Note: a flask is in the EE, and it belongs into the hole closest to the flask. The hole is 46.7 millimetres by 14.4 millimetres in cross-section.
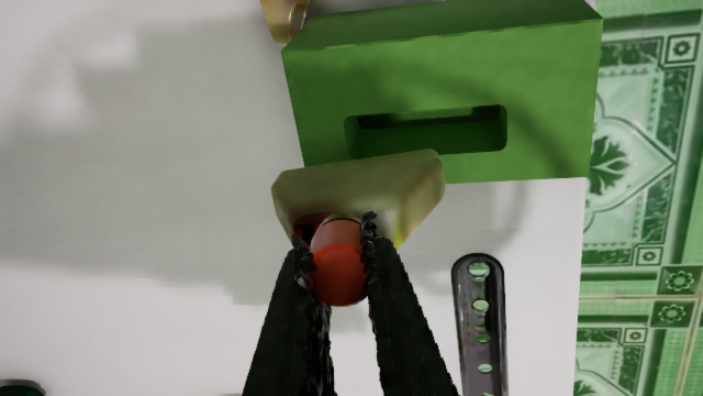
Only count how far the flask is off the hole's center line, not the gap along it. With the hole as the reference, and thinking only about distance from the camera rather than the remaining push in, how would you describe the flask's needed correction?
Closer to the camera

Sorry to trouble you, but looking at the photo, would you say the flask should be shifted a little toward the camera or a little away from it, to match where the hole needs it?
toward

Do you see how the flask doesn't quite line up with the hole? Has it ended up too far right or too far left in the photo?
It's ended up too far left.

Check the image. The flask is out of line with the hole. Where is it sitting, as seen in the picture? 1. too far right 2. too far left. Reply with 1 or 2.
2

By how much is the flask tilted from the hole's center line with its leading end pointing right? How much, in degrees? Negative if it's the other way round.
-1.1

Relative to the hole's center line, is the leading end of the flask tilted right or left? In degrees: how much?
Left, 1.1 deg

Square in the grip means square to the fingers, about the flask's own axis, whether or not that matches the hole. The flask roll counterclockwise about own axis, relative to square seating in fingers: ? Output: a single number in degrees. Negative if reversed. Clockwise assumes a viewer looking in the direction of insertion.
+2.0

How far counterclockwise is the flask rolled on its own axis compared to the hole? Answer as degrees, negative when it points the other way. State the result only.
+3.6

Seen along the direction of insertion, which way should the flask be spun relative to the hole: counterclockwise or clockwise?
It should be spun clockwise.

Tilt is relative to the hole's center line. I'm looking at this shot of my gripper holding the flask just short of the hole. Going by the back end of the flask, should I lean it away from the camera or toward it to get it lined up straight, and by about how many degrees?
Away from the camera, 13.1°

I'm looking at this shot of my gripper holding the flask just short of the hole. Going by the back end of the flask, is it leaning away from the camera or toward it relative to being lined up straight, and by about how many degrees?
Toward the camera, 13.1°

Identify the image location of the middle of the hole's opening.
(424, 133)

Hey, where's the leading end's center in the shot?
(359, 177)

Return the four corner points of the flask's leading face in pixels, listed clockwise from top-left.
(279, 169), (436, 146), (441, 184), (287, 205)

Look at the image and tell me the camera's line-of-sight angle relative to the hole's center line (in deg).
24.4 deg

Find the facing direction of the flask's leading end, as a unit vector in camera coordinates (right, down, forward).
[0.10, -0.32, 0.94]

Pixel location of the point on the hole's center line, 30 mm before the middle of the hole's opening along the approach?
(420, 184)

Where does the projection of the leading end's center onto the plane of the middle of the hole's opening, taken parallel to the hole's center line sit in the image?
(368, 144)

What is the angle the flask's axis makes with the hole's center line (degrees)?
13.2 deg
